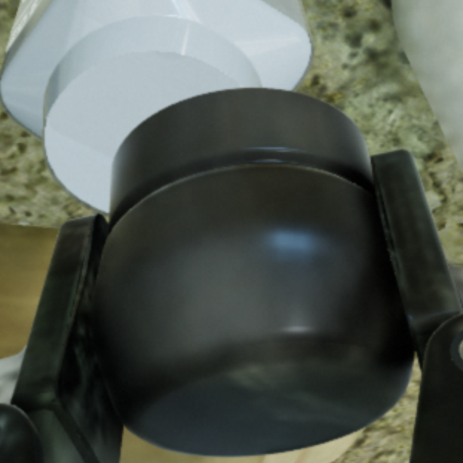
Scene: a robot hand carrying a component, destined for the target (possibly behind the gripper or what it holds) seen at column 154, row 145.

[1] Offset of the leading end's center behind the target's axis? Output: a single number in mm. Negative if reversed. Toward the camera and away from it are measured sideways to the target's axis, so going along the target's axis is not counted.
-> +2
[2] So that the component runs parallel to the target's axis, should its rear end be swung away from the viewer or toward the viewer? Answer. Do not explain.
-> toward
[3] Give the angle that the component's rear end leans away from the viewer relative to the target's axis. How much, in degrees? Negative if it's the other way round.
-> +14
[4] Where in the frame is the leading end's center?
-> (240, 169)
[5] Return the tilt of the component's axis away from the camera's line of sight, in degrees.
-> 55°
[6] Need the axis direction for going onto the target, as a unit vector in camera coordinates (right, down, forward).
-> [-0.10, -0.53, 0.84]
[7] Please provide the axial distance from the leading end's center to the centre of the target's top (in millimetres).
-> 7 mm
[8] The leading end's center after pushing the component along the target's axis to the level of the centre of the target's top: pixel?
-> (237, 145)
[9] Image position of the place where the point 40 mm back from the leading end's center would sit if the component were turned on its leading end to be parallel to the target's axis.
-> (266, 356)
